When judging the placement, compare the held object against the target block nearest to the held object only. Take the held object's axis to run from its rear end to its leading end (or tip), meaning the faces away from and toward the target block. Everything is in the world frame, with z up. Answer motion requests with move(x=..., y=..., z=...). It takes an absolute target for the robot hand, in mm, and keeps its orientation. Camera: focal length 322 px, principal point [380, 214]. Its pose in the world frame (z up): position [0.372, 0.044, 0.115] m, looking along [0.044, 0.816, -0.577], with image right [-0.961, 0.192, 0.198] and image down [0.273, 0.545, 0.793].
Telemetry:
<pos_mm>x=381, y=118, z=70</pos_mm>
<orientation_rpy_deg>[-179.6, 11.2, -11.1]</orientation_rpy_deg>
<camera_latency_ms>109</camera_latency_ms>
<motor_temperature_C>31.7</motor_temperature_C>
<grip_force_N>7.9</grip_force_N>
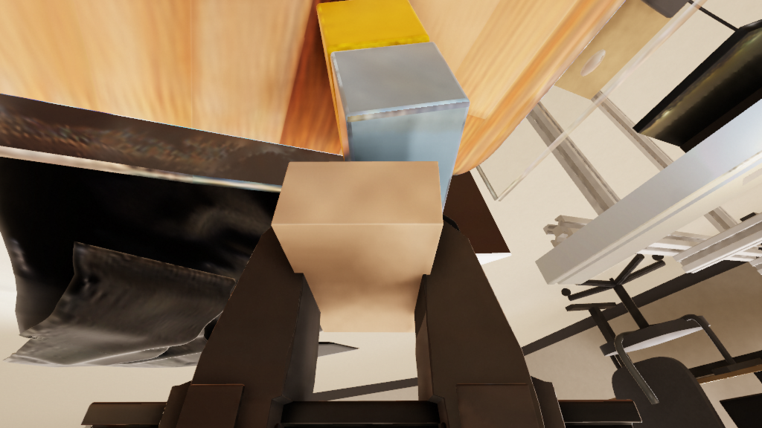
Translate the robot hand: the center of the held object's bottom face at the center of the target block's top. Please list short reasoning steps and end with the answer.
Now at x=381, y=118, z=70
Move by x=-13, y=1, z=-12
x: 381 - 13 = 368
y: 118 + 1 = 119
z: 70 - 12 = 58
Answer: move(x=368, y=119, z=58)
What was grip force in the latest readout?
7.9 N
